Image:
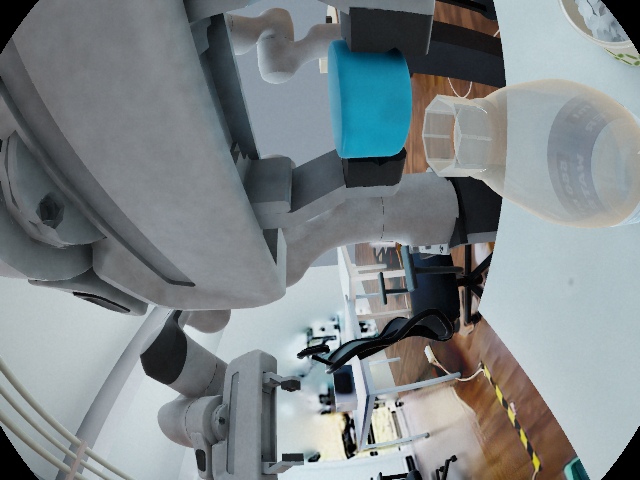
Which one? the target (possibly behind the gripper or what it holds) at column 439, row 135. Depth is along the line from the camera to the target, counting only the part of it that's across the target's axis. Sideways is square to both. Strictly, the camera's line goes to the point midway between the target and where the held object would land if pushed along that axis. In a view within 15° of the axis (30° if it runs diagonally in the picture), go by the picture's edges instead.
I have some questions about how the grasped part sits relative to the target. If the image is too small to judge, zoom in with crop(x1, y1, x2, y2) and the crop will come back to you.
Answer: crop(310, 0, 550, 240)
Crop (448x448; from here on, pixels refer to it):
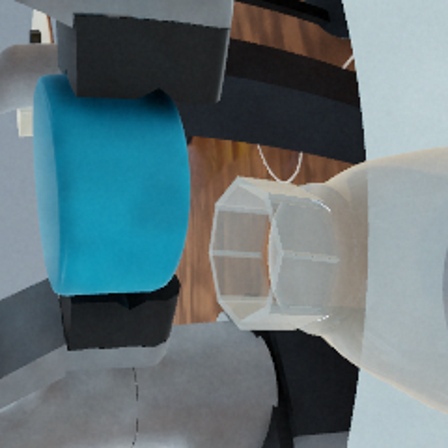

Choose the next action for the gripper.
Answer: Shift the grasped part 10.0 mm toward the bottom of the picture and 6.0 mm away from the viewer. Then guide it straight on.

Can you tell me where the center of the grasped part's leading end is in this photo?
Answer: (151,183)

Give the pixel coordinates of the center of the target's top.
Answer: (240,252)

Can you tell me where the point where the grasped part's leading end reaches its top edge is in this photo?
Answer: (143,79)

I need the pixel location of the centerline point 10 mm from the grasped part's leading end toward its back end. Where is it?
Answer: (80,183)

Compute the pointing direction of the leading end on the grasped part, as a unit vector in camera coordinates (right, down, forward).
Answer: [1.00, -0.09, 0.00]

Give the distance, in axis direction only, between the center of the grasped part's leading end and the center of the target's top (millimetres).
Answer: 17.4

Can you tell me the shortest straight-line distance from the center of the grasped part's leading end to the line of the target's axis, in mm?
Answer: 11.7
